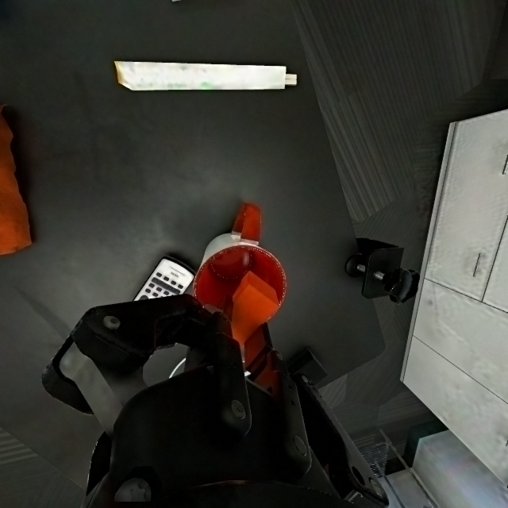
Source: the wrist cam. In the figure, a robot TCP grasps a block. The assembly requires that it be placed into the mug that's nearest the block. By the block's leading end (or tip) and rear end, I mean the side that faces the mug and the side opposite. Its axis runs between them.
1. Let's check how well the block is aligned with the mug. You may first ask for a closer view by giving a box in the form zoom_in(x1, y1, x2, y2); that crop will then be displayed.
zoom_in(160, 200, 310, 350)
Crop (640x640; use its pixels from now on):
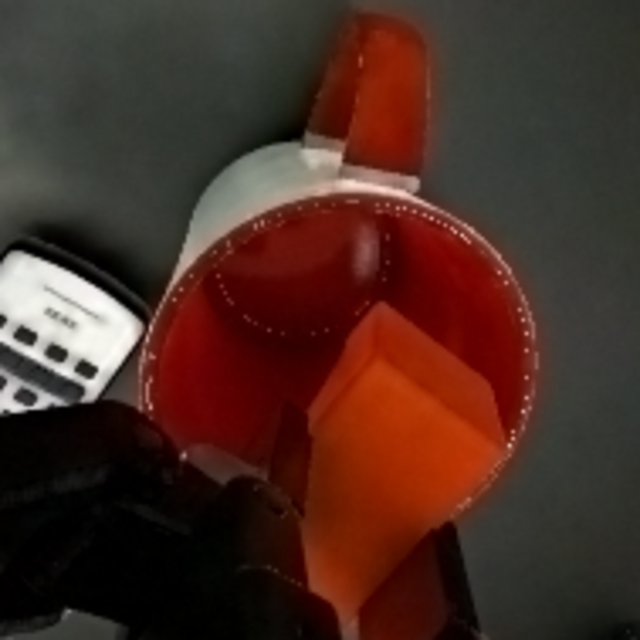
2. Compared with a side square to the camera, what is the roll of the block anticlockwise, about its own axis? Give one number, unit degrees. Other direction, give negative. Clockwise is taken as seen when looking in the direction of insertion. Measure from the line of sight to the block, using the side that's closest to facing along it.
-32
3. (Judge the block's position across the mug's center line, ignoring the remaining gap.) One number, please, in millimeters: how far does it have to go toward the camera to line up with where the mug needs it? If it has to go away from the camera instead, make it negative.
+3 mm
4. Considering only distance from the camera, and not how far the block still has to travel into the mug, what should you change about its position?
Move it closer to the camera
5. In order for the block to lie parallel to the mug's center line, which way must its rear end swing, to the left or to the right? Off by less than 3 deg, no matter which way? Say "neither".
right
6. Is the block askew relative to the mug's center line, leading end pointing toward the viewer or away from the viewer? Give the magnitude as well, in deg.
away, 5 deg
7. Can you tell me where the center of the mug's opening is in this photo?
[347, 388]
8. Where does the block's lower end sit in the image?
[343, 448]
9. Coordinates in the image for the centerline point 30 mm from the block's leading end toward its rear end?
[334, 528]
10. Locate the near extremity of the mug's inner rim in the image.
[293, 217]
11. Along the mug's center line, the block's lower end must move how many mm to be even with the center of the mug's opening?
19 mm
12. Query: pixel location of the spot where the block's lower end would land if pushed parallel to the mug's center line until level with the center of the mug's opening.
[331, 407]
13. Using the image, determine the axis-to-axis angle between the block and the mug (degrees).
12 deg
